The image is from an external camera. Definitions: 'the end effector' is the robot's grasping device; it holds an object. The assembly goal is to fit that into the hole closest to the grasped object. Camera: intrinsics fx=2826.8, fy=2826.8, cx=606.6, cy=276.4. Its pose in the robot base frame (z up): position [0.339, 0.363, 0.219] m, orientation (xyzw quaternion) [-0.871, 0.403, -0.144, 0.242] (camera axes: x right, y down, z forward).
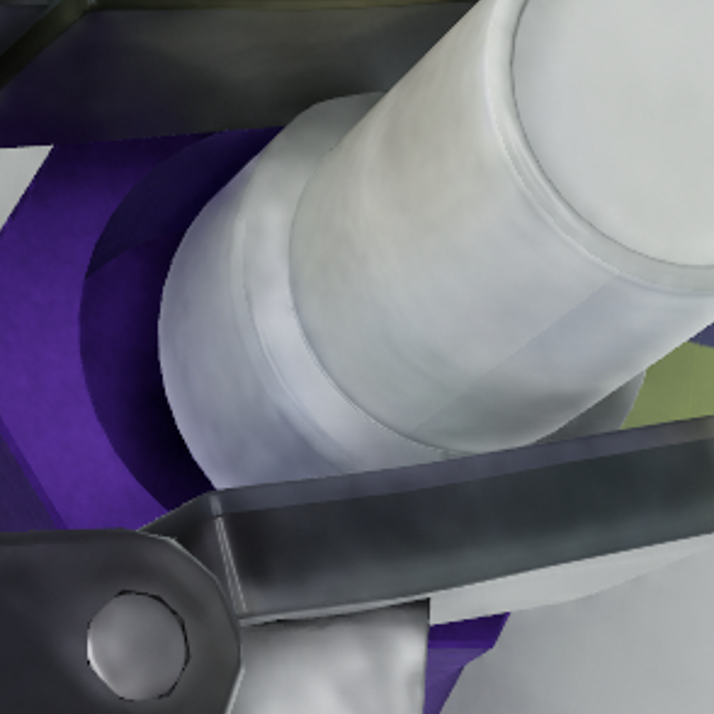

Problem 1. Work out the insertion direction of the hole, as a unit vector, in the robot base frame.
[0.00, 0.36, -0.93]
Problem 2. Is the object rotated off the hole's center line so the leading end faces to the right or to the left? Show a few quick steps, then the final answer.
Leading end at (367, 354)
30 mm back along its center line: (550, 204)
If it were straight, that would be at (504, 208)
The difference has a component of 46.7 px to the right
At about 16.98 px/mm, that's 46.7 / 16.98 = 2.8 mm
Its back end leans asin(2.8 / 30) = 5° that way, so its leading end points to the left
Answer: Left
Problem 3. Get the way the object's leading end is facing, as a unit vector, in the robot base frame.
[-0.08, 0.41, -0.91]
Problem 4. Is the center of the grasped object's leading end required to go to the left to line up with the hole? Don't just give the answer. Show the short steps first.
Leading end at (367, 354), hole at (306, 337)
Gap along the axis ≈ 2.6 mm
Pushed straight in, it lands at (357, 365)
Its miss has a component of 52.2 px to the right
Scale that way ≈ 14.73 px/mm
Offset = 52.2 / 14.73 = 3.5 mm
Answer: Yes
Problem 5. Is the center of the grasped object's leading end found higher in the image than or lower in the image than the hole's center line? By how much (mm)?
1.5 mm lower
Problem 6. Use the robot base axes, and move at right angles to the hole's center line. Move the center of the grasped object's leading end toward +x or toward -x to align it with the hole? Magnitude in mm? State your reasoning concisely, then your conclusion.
Move to the right ≈ -3.5 mm, along [0.67, -0.69, -0.27]
Move toward the bottom of the picture ≈ -1.5 mm, along [-0.74, -0.63, -0.24]
x: -3.5 × 0.67 + -1.5 × -0.74 = -1.2 mm
Answer: 1.2 mm -x
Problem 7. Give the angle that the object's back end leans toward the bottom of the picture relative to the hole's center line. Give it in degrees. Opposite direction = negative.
-1
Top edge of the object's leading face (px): (372, 150)
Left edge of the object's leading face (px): (153, 326)
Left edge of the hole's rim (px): (76, 314)
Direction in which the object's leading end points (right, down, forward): [-0.42, 0.31, 0.86]
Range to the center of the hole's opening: 18.9 cm
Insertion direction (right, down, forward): [-0.33, 0.30, 0.89]
